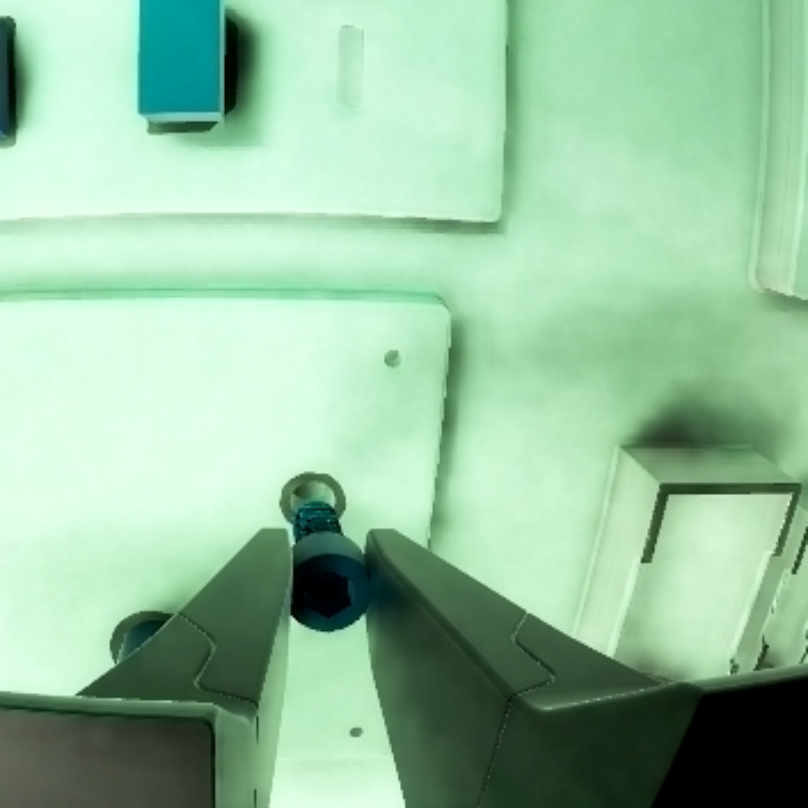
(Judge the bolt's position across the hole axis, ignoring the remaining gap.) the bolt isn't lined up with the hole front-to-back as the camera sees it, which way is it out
forward, toward the camera
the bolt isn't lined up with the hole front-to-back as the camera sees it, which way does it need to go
back, away from the camera
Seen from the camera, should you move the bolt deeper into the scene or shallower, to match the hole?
Deeper
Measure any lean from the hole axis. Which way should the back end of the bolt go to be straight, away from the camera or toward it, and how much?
Away from the camera, 5 degrees.
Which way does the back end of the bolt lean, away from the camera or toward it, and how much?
Toward the camera, 5 degrees.
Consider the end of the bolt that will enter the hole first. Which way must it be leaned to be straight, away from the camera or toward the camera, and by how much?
Toward the camera, 5°
